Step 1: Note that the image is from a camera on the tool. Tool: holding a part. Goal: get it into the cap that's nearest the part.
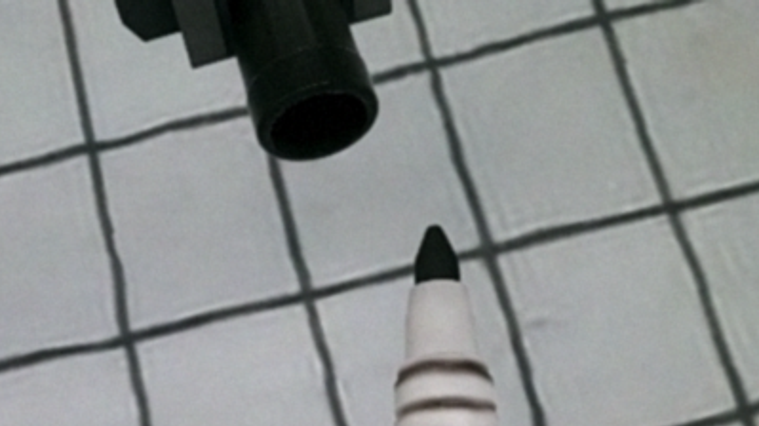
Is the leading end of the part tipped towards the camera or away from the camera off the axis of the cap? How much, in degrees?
Towards, 6 degrees

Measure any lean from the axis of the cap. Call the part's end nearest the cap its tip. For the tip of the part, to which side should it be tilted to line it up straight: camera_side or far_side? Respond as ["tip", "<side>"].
["tip", "far_side"]

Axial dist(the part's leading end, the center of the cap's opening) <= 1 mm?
No
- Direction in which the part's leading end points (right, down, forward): [-0.03, -0.96, 0.28]
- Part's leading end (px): (434, 226)

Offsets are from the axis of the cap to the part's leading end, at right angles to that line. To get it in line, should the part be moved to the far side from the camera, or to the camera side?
To the far side from the camera, 3.4 mm.

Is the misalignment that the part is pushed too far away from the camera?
No
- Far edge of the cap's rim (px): (329, 151)

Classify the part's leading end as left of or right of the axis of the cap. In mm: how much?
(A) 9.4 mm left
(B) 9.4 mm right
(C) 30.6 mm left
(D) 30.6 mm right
B

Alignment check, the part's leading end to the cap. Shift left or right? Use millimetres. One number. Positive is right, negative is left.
-9.4
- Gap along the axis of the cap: 21.3 mm
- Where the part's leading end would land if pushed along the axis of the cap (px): (385, 85)

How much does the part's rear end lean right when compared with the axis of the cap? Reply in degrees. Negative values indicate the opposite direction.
-14
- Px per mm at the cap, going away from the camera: 4.5
